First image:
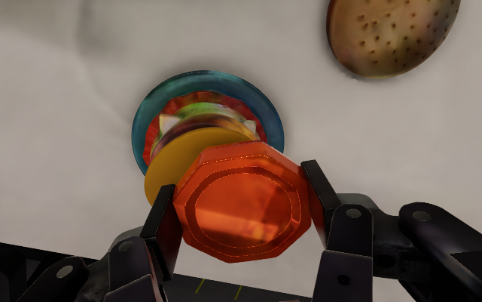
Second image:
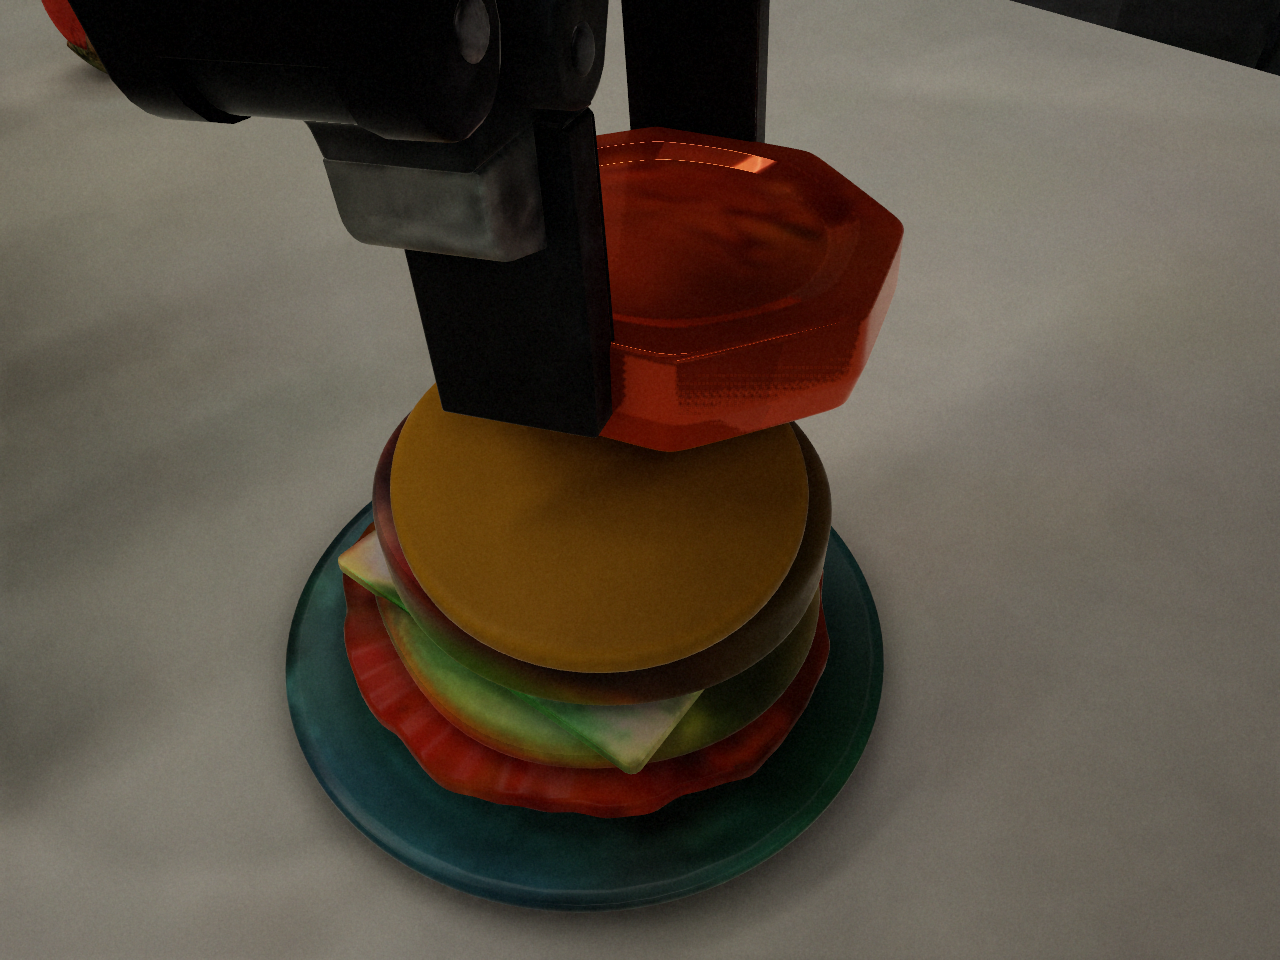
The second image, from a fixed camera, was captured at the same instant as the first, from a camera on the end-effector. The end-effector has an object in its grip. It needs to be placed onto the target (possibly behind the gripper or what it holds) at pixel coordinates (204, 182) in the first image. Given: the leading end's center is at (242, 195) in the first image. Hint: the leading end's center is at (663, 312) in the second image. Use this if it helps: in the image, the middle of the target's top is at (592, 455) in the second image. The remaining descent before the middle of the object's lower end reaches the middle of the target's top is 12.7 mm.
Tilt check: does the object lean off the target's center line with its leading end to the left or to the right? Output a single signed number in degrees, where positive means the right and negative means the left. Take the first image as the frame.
0

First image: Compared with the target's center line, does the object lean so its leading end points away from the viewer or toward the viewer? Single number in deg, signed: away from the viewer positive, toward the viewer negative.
0

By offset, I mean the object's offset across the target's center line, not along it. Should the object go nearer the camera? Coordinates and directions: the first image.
No

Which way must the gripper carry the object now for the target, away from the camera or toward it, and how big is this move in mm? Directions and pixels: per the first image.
Away from the camera, 2.1 mm.
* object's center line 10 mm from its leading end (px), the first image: (243, 208)
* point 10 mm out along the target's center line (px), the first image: (202, 194)
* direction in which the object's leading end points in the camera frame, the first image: [-0.03, -0.48, 0.88]
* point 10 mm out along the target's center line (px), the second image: (591, 400)
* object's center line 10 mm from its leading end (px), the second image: (665, 252)
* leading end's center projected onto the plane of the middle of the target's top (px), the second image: (660, 381)
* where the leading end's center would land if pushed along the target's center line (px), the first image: (241, 180)
